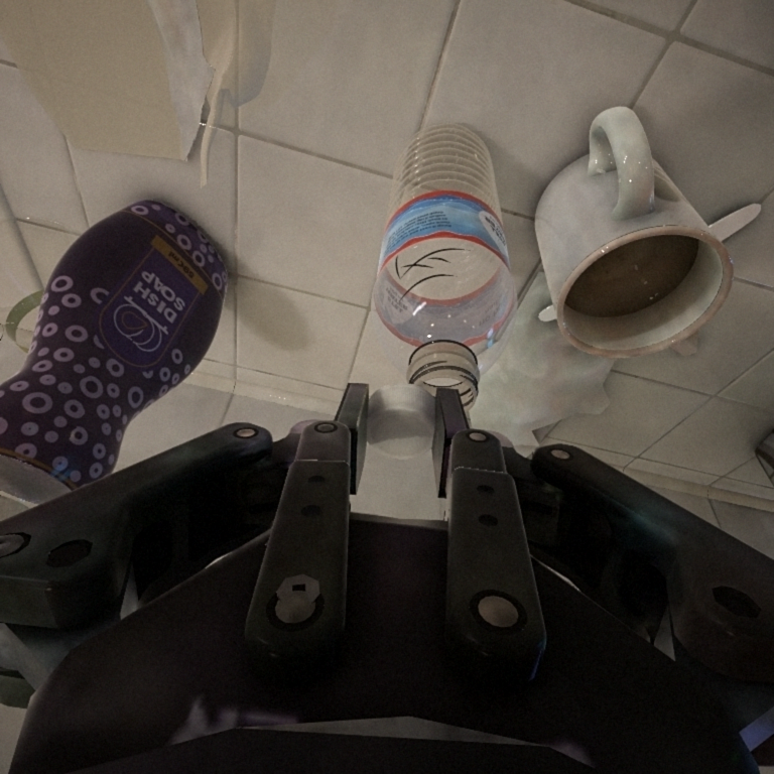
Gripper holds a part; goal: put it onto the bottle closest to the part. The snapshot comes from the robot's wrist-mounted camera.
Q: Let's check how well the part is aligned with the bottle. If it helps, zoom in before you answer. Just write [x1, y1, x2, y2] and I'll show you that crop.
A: [270, 240, 530, 500]
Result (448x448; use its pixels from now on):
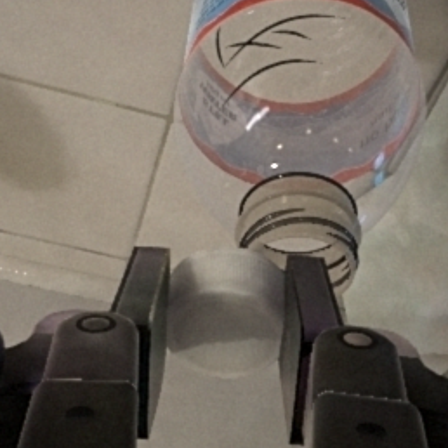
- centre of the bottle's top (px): (297, 273)
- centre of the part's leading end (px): (228, 293)
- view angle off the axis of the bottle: 49°
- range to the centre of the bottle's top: 16.6 cm
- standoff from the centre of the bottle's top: 4.9 mm
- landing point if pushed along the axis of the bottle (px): (229, 275)
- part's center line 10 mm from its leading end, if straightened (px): (225, 332)
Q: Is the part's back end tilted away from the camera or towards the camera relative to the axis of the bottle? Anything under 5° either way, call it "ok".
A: towards
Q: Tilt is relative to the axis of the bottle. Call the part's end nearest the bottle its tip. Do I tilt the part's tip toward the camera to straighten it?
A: Yes.
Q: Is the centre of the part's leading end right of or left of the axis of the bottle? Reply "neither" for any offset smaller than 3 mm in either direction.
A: left
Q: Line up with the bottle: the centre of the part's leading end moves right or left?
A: right
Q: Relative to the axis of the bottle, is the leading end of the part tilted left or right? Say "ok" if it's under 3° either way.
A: ok
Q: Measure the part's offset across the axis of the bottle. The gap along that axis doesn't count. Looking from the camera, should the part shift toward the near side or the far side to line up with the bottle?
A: Near side
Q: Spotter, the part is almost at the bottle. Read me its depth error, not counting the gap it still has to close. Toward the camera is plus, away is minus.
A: -1.4 mm
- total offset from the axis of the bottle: 14.3 mm
